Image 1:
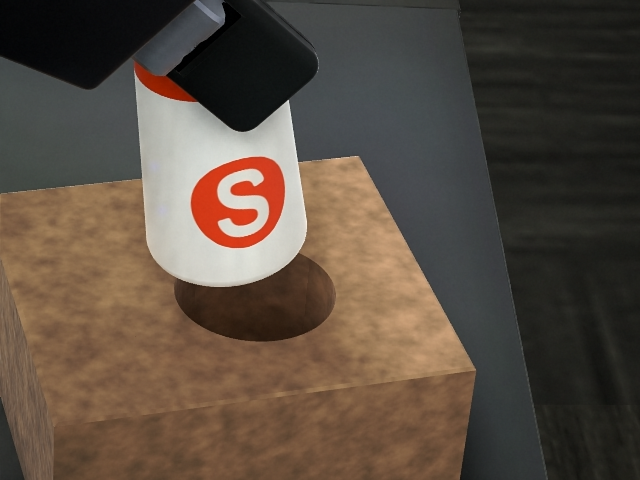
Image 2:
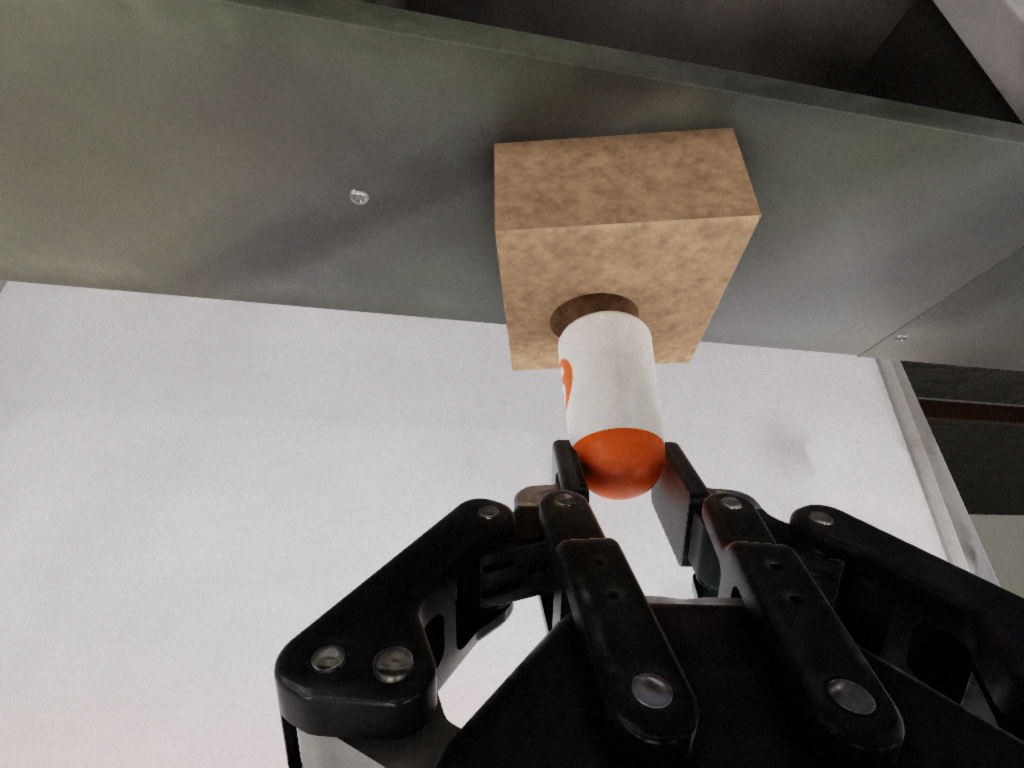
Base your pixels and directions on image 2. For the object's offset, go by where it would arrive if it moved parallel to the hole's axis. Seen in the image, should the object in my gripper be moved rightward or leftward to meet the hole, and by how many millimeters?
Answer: Leftward, 2.7 mm
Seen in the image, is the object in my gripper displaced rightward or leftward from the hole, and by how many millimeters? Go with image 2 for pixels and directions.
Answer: Rightward, 2.7 mm
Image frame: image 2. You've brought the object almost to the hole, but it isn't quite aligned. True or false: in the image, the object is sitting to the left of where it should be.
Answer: False
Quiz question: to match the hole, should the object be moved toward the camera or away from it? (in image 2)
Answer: Away from it
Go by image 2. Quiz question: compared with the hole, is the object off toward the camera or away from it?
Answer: Toward it
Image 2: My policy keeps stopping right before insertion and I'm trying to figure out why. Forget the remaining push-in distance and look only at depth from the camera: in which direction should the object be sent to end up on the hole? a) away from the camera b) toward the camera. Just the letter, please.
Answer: a
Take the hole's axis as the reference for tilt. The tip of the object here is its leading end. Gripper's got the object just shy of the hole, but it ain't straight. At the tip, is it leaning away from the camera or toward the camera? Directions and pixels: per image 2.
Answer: Away
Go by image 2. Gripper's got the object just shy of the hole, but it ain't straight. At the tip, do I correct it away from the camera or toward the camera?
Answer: Toward
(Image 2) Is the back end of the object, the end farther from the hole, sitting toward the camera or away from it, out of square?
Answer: Toward the camera
